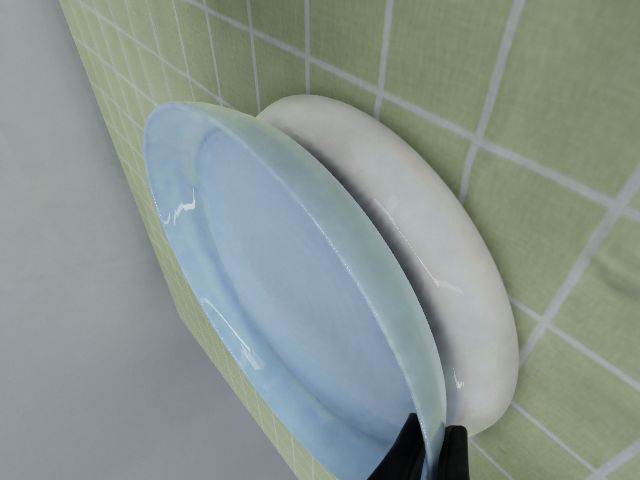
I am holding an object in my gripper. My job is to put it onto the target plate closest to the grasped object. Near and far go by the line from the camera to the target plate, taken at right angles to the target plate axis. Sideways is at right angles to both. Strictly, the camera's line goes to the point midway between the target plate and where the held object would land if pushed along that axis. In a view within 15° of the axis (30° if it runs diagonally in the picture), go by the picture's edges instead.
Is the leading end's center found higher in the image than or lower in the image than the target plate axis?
higher
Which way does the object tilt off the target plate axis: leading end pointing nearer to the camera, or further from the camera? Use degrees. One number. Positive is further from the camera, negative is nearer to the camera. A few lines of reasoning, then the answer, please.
If it were straight, the object would be seen about 69° from end-on
It's seen about 68° from end-on
Its tail end leans 69 - 68 = 1° nearer to the camera, so its leading end points further from the camera
So: +1
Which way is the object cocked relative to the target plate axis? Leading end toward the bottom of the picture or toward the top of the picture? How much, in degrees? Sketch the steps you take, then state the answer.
Leading end at [294, 291]
20 mm back along its center line: [258, 315]
If it were straight, that would be at [257, 315]
The difference has a component of 1.0 px toward the bottom of the picture
At about 2.33 px/mm, that's 1.0 / 2.33 = 0.4 mm
Its tail end leans asin(0.4 / 20) = 1° that way, so its leading end points toward the top of the picture
So: 1° up
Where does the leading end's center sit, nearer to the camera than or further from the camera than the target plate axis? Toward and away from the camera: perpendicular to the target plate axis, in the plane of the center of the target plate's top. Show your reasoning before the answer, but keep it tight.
Leading end at [294, 291], target plate at [313, 296]
Gap along the axis ≈ 12.0 mm
Pushed straight on, it lands at [314, 278]
Its miss has a component of 10.3 px nearer to the camera
Scale that way ≈ 0.84 px/mm
Offset = 10.3 / 0.84 = 12.3 mm
So: nearer
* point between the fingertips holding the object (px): [435, 437]
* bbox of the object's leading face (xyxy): [195, 111, 448, 449]
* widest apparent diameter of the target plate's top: 353 px
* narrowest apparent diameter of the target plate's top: 146 px
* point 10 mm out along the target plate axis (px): [297, 307]
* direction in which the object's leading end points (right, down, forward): [0.75, -0.46, 0.47]
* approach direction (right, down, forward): [0.76, -0.45, 0.46]
